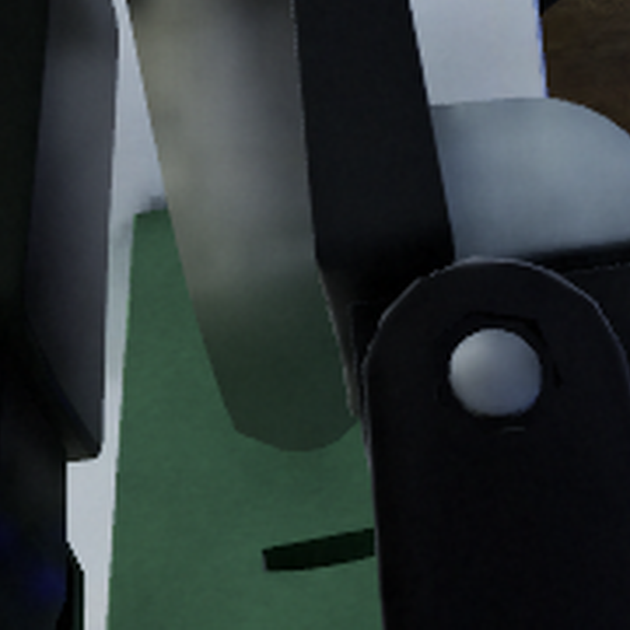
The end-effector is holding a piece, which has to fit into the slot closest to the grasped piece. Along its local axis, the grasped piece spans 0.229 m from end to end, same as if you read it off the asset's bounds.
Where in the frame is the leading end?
(310,440)
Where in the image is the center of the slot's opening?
(335,550)
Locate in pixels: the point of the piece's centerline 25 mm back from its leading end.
(282,316)
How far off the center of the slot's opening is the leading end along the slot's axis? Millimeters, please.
19 mm
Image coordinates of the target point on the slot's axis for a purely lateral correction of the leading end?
(311,432)
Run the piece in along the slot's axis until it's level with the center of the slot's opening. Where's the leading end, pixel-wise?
(333,558)
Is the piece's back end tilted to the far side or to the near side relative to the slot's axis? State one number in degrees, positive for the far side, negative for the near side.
-15
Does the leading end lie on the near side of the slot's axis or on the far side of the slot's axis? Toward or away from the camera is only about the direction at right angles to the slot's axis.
Near side
